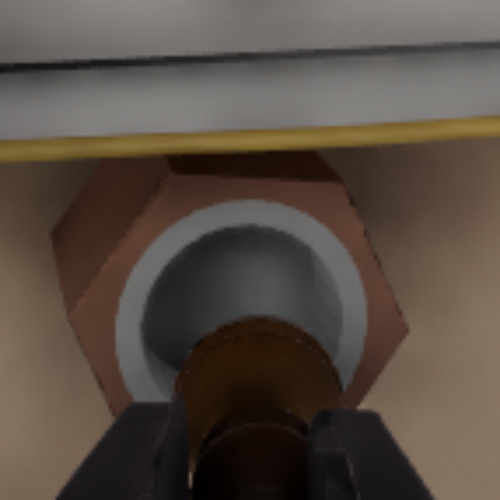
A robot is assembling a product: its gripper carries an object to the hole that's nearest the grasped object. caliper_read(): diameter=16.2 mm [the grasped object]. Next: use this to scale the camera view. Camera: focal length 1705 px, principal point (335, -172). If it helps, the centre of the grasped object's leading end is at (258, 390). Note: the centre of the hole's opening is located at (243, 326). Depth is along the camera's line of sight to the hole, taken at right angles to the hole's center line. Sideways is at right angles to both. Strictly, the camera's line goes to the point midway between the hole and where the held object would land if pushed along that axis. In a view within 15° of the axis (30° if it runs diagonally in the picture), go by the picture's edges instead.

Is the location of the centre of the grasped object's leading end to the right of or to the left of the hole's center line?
left

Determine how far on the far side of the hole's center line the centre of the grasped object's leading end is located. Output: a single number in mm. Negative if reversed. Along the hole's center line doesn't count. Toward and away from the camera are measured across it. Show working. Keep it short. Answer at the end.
Leading end at (258, 390), hole at (243, 326)
Gap along the axis ≈ 9.2 mm
Pushed straight in, it lands at (242, 359)
Its miss has a component of 28.3 px to the far side
Scale that way ≈ 9.43 px/mm
Offset = 28.3 / 9.43 = 3.0 mm
Answer: 3.0
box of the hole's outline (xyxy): [141, 225, 342, 427]
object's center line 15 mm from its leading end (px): (259, 454)
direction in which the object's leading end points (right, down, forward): [-0.05, -0.04, 1.00]
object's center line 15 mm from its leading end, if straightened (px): (287, 450)
